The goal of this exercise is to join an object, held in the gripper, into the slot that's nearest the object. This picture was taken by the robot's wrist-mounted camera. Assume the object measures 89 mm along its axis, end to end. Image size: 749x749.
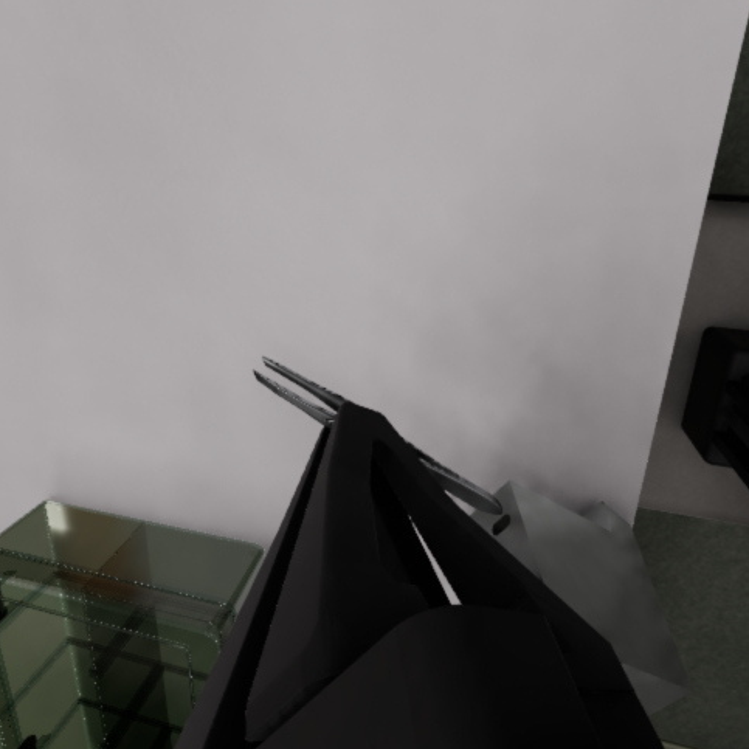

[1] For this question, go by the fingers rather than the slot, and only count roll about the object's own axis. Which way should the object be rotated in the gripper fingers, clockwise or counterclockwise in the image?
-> Counterclockwise
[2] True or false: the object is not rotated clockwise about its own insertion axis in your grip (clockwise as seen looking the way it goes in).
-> False
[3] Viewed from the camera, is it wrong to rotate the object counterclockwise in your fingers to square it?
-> No
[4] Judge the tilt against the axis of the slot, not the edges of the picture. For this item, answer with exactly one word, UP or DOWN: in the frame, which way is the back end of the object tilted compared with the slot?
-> UP
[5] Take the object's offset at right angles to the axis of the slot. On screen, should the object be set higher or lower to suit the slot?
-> lower
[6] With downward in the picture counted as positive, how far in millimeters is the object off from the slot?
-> -3.4 mm
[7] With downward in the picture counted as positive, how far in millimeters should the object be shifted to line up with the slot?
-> +3.4 mm
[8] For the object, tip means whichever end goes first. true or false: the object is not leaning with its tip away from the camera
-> true
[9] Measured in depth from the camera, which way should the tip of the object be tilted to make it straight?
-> Away from the camera
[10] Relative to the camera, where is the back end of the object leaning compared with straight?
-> Away from the camera
